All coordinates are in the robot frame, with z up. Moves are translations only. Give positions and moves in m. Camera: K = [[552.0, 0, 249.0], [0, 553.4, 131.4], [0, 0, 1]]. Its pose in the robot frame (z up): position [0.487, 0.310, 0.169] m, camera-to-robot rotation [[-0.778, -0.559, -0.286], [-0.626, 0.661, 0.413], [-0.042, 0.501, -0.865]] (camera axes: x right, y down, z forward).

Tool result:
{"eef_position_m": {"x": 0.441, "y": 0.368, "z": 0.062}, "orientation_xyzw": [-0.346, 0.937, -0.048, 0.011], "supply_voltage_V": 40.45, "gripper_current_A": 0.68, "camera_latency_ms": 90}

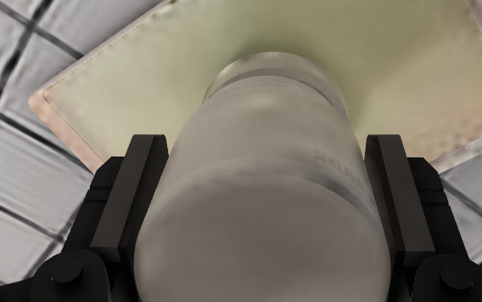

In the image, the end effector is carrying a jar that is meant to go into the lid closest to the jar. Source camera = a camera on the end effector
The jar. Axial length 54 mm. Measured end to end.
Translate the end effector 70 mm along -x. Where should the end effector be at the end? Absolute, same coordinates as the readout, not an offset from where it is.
{"x": 0.371, "y": 0.368, "z": 0.062}
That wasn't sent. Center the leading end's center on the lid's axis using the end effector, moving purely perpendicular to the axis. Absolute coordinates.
{"x": 0.435, "y": 0.373, "z": 0.062}
